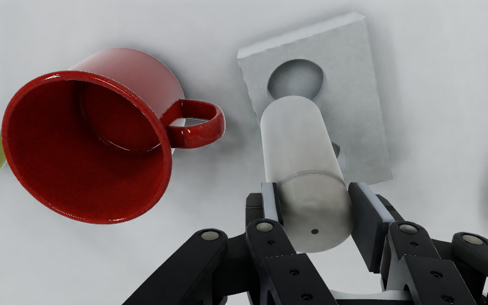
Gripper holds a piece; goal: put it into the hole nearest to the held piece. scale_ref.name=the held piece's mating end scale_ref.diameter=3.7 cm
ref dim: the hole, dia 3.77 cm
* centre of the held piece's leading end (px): [290, 120]
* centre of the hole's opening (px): [297, 89]
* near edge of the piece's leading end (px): [284, 95]
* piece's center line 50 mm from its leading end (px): [302, 174]
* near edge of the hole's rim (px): [290, 59]
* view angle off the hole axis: 19 degrees
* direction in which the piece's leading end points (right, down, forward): [-0.02, -0.62, 0.78]
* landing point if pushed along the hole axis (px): [289, 113]
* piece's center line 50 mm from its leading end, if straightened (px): [297, 159]
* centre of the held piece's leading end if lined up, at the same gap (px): [299, 95]

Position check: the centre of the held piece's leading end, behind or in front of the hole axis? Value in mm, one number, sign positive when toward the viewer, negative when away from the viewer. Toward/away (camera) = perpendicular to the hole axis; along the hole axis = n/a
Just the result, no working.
-14.2

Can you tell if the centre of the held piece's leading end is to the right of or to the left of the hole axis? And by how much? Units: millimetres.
left, 8.3 mm

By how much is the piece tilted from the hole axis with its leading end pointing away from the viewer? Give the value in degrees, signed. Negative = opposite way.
-11

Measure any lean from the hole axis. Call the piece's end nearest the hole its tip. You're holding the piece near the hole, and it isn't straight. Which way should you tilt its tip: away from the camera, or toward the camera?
away
